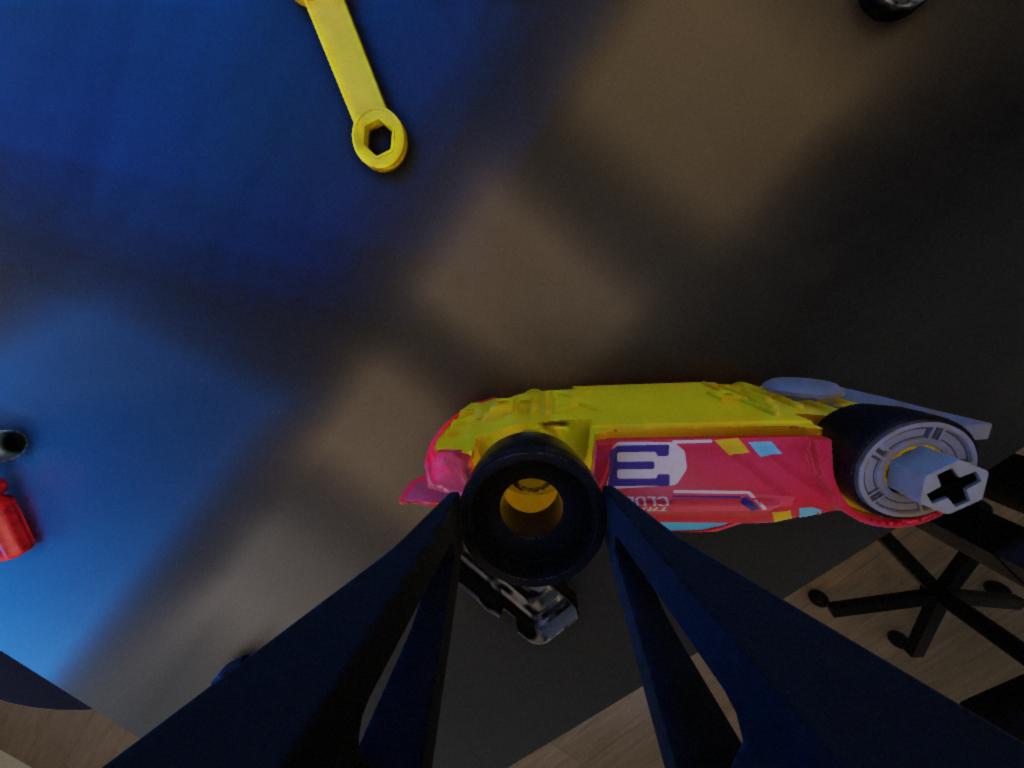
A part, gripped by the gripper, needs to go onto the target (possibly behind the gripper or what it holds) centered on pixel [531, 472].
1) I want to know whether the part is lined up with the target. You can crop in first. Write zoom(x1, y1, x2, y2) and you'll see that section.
zoom(440, 400, 600, 560)
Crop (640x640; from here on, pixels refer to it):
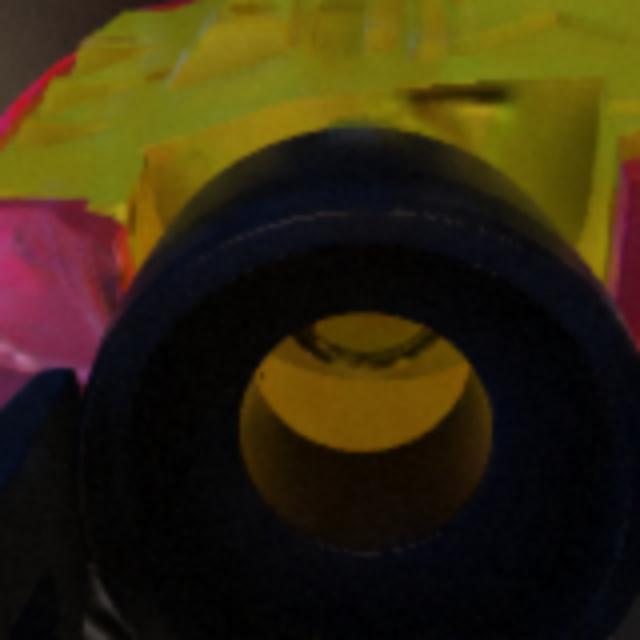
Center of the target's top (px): x=364, y=288
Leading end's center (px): x=360, y=346
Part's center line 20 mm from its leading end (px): x=367, y=466
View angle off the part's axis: 27 degrees
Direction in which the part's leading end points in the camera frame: [0.03, -0.15, 0.99]
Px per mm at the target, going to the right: 9.6
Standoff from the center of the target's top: 10.7 mm
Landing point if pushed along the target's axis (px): x=363, y=290
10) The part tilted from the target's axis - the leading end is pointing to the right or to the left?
Left
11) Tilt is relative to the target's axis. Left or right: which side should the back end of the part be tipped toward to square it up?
Left
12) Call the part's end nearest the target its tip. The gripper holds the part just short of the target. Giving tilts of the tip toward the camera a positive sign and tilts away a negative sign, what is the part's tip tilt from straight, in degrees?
-4°
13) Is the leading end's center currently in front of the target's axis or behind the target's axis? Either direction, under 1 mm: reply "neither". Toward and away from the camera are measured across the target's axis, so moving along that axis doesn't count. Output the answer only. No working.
neither
